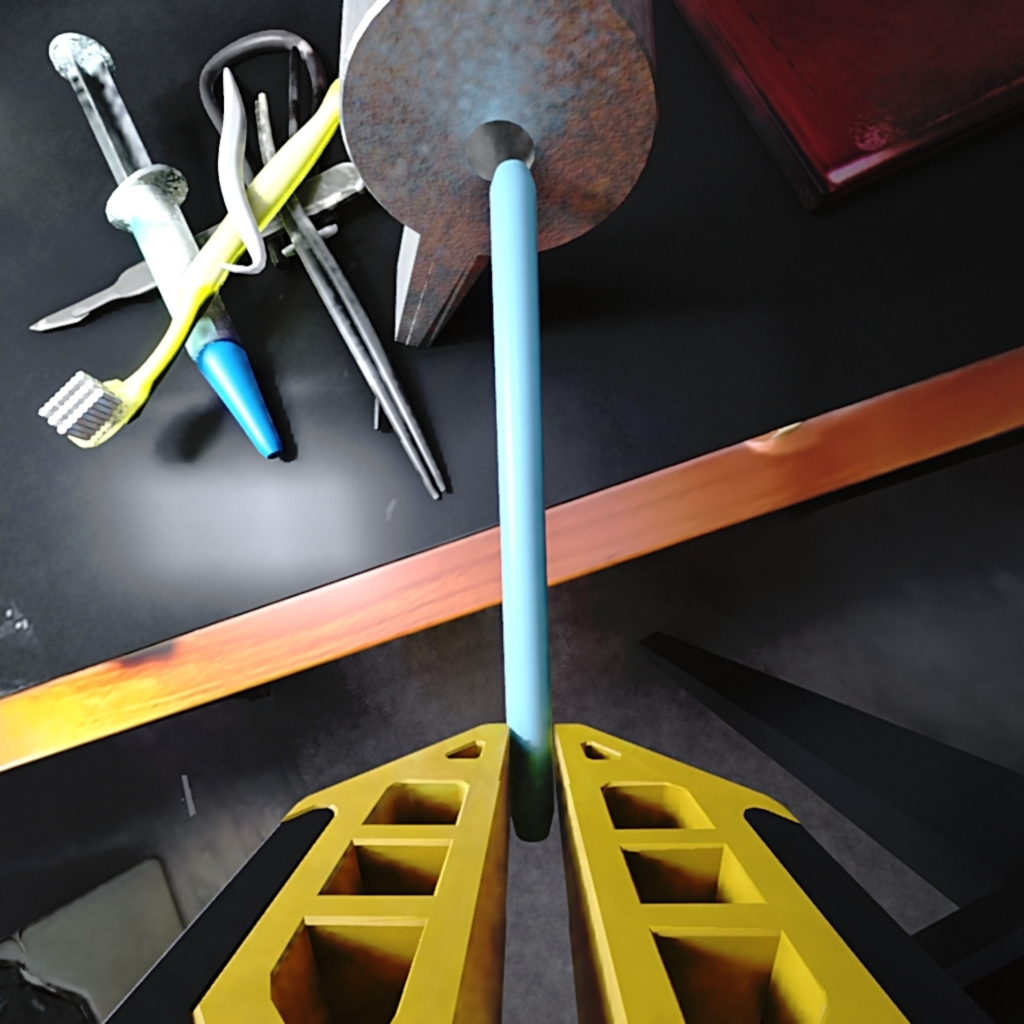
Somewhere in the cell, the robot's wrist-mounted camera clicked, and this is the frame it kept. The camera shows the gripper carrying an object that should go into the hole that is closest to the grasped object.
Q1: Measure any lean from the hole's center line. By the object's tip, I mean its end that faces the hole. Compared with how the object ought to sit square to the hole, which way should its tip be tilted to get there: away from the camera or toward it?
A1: Away from the camera

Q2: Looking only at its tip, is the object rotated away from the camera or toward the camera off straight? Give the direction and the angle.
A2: Toward the camera, 4°

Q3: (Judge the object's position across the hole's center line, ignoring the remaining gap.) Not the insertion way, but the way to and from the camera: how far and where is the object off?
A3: 3.1 mm too far from the camera

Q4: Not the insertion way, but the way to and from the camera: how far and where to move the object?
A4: 3.1 mm closer to the camera

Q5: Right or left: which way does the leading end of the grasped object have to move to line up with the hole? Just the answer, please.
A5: Left

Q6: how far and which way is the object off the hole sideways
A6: 2.4 mm right

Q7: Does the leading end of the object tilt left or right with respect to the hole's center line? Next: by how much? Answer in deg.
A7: Left, 1°

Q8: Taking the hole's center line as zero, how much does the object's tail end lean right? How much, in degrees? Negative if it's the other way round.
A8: 1

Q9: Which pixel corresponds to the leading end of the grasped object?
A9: (512, 174)

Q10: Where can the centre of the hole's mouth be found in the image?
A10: (500, 153)

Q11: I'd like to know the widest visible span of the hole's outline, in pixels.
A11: 69 px

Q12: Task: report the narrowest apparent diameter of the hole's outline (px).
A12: 62 px

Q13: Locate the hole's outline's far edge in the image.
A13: (500, 182)

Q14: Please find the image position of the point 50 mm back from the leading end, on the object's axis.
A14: (520, 418)

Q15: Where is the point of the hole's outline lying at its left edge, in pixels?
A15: (465, 153)

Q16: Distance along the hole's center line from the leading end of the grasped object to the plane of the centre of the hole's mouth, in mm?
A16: 1.6 mm

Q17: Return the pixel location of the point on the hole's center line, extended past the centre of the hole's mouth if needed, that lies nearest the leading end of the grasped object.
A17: (500, 160)

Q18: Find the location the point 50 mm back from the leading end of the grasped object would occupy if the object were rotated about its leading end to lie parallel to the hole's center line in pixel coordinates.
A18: (515, 412)
